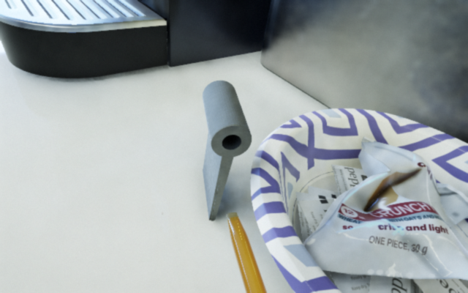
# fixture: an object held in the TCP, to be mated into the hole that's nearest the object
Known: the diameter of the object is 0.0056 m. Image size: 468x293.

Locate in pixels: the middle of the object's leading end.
(231, 214)
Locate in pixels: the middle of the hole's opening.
(231, 142)
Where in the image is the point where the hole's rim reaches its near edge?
(230, 135)
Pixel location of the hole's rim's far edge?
(233, 149)
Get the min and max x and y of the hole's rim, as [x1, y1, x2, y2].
[222, 134, 241, 149]
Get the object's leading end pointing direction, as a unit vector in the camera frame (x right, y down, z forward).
[-0.26, -0.65, 0.72]
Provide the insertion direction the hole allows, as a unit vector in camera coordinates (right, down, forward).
[-0.18, -0.65, 0.74]
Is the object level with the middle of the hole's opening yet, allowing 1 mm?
no
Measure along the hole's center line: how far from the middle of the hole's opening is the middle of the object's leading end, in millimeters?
27.4 mm
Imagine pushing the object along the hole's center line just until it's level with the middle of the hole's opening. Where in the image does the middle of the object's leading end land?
(220, 159)
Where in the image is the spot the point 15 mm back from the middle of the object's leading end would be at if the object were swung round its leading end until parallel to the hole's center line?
(240, 254)
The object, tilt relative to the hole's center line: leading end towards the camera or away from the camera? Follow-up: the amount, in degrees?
1 deg towards
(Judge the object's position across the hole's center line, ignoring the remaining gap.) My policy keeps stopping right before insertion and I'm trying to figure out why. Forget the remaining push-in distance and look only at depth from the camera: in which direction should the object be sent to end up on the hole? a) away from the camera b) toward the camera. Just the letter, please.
b
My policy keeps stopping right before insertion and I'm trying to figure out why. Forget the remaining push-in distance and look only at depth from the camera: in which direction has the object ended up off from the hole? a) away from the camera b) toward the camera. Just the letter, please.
a
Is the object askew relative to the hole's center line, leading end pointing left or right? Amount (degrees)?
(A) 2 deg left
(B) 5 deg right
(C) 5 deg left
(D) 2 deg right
C
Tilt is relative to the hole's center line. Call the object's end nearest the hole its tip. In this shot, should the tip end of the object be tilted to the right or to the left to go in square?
It should be tilted to the right.
